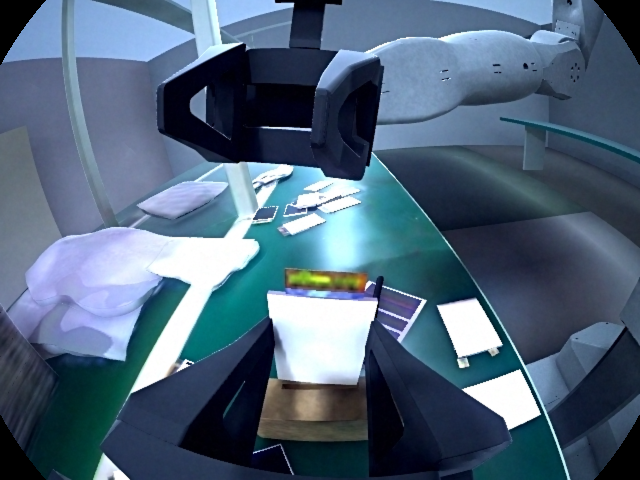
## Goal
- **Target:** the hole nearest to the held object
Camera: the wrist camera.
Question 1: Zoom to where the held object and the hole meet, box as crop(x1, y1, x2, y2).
crop(220, 230, 400, 410)
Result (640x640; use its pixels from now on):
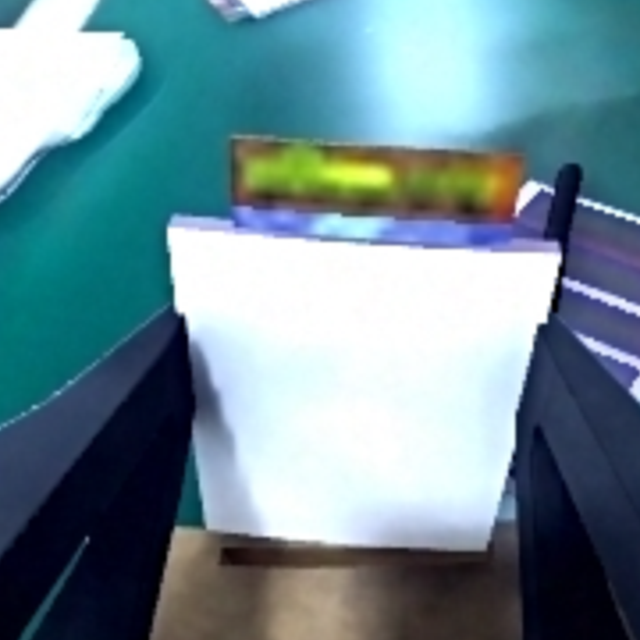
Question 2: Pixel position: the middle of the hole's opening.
(353, 557)
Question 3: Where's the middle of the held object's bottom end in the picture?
(345, 537)
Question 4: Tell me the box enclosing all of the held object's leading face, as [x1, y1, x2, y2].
[206, 516, 485, 551]
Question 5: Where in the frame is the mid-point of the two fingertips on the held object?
(359, 344)
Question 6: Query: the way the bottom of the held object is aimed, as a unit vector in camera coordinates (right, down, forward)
[-0.05, 0.90, 0.44]
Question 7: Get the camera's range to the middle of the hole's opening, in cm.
15.5 cm
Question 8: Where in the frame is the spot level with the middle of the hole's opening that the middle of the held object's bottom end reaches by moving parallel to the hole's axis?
(352, 555)
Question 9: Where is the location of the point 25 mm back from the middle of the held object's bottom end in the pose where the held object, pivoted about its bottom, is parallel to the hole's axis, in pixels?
(315, 455)
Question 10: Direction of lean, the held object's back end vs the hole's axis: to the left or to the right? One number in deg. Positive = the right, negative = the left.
+12
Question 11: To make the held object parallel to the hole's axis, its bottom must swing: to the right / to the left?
right
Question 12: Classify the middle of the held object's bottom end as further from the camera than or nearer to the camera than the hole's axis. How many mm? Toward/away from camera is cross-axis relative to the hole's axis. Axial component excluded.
0.4 mm further
